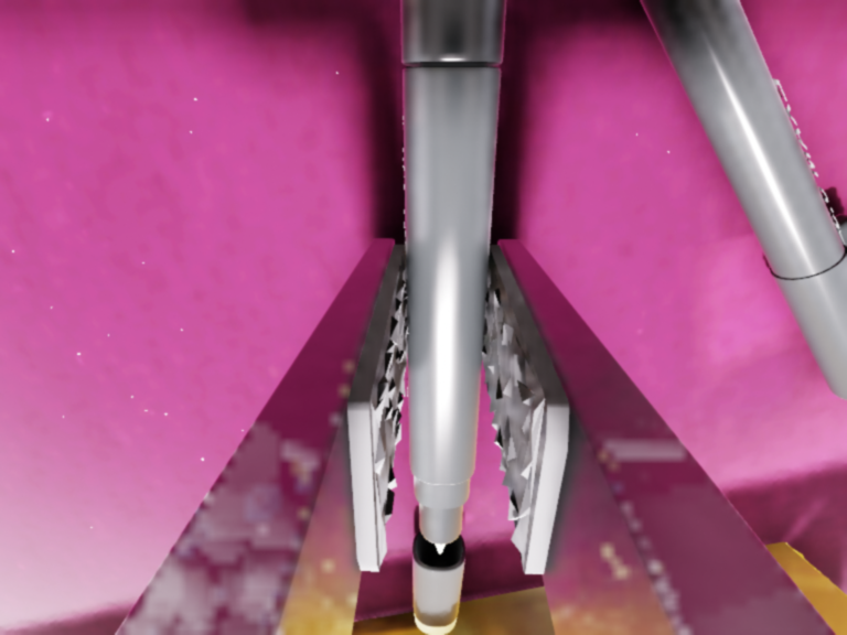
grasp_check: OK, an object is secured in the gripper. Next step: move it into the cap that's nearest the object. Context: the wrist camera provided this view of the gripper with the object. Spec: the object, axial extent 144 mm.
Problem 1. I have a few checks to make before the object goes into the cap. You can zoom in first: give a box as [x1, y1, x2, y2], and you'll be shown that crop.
[390, 450, 560, 620]
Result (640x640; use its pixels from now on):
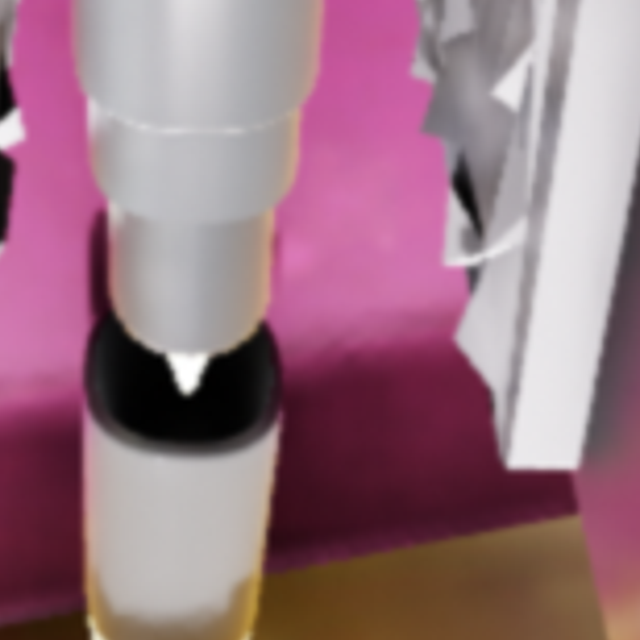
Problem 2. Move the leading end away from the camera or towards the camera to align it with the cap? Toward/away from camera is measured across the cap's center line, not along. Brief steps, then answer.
Leading end at [187, 384], cap at [183, 364]
Gap along the axis ≈ 0.9 mm
Pushed straight in, it lands at [186, 394]
Its miss has a component of 30.2 px towards the camera
Scale that way ≈ 12.94 px/mm
Offset = 30.2 / 12.94 = 2.3 mm
So: Away
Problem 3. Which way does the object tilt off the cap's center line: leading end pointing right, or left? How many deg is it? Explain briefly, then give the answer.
Leading end at [187, 384]
30 mm back along its center line: [195, 38]
If it were straight, that would be at [207, 30]
The difference has a component of 11.4 px left
At about 16.99 px/mm, that's 11.4 / 16.99 = 0.7 mm
Its rear end leans asin(0.7 / 30) = 1° that way, so its leading end points right
So: 1° right
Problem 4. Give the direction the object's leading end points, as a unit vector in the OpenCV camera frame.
[0.00, 0.90, 0.44]
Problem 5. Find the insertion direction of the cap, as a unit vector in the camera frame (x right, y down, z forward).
[-0.02, 0.91, 0.42]
